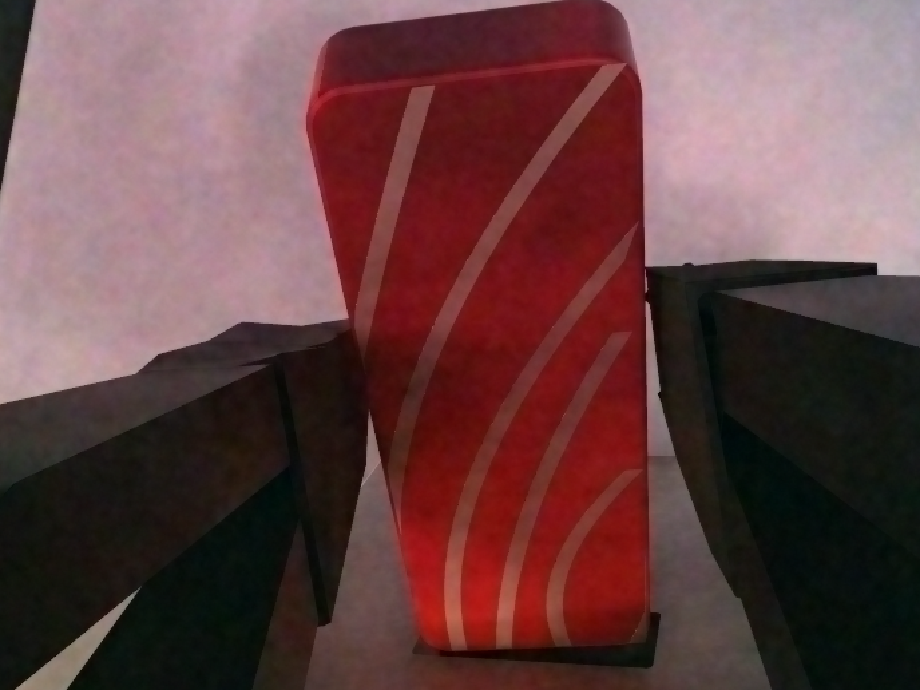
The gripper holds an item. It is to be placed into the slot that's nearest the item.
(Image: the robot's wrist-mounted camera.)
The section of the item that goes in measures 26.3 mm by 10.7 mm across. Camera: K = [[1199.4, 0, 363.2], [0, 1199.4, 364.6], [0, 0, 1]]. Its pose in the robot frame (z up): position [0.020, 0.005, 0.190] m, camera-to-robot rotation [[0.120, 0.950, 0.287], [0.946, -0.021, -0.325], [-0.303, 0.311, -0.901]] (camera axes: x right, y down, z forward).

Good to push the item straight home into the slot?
Not yet. Swing the item's tail end 24° away from the camera, pivoting on its leading end. Twist it 10° clockwise, as seen from its tail end. Then push it straight in.
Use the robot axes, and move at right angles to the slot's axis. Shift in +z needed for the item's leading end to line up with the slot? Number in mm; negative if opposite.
0.5
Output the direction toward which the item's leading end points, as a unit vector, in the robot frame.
[0.91, -0.07, -0.41]
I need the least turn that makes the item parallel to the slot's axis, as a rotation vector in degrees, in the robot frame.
[0, -24, 4]
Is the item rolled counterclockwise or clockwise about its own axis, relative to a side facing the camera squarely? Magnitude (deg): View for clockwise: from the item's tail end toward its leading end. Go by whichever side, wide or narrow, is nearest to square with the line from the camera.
Clockwise, 3°
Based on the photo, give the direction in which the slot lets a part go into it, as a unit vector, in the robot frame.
[1.00, 0.00, 0.00]
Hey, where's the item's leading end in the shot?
(535, 613)
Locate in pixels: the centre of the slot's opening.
(536, 633)
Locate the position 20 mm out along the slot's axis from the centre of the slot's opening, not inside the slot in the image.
(523, 479)
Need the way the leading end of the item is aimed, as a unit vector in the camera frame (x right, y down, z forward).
[0.16, 0.74, 0.65]
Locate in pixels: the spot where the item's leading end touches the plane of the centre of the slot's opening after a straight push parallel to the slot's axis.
(536, 631)
